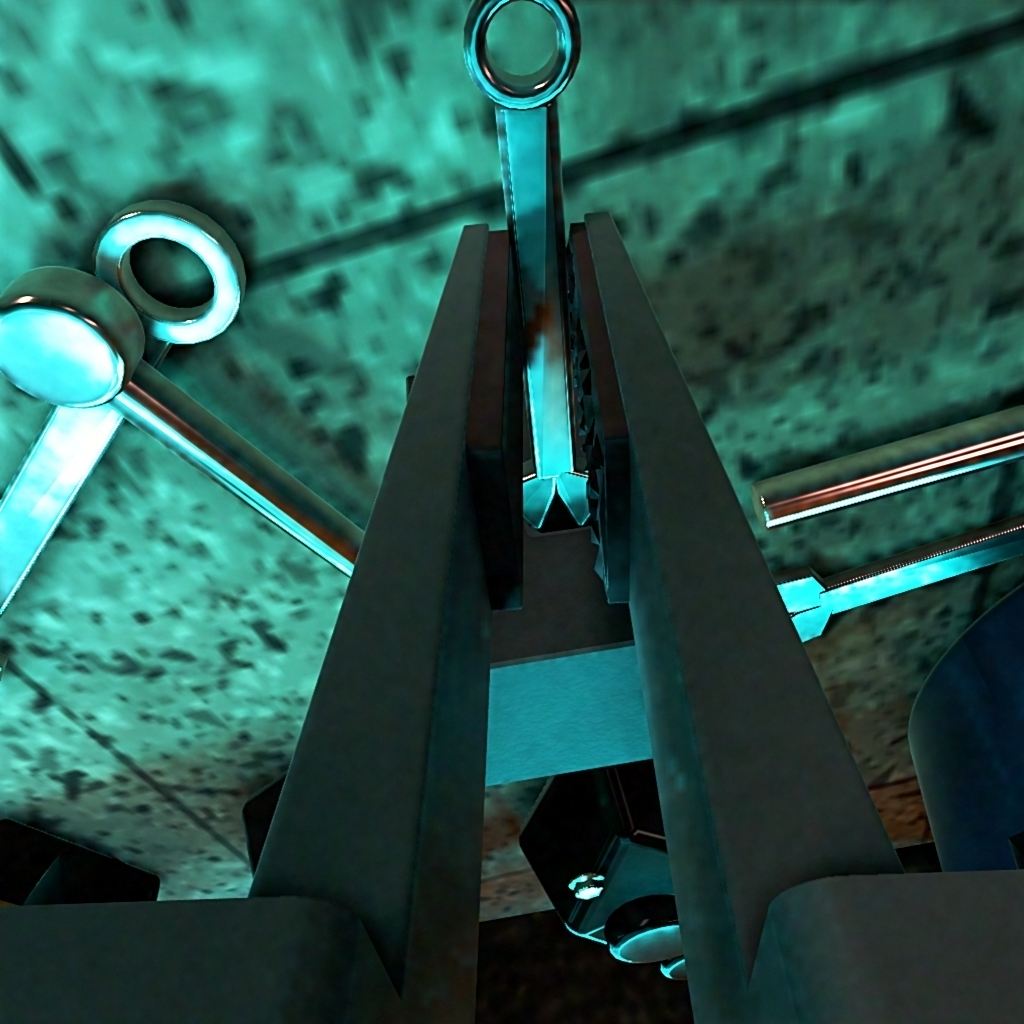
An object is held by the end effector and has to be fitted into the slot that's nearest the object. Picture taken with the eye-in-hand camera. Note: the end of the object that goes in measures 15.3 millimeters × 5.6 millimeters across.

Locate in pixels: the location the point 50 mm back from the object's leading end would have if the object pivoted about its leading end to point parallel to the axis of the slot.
(534, 243)
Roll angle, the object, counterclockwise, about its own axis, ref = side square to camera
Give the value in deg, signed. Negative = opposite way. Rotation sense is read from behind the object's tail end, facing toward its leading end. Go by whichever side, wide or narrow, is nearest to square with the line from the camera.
0
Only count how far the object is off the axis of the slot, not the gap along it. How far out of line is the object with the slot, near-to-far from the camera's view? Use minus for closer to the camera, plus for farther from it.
-1.7 mm
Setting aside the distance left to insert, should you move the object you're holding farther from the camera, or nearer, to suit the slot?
Farther
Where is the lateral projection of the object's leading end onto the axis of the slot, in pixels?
(579, 512)
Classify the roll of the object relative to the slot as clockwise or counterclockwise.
clockwise
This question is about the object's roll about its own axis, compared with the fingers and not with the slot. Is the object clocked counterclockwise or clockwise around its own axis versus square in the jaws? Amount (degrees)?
0°
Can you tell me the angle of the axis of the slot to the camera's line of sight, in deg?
48°
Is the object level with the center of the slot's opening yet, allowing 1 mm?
yes
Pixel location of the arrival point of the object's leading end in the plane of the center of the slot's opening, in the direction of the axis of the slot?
(558, 522)
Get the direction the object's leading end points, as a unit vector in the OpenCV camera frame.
[0.10, 0.74, 0.67]
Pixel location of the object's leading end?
(558, 520)
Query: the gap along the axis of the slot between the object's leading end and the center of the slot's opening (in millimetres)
0.6 mm
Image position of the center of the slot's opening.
(579, 515)
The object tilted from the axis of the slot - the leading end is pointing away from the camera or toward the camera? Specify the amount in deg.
away, 1°
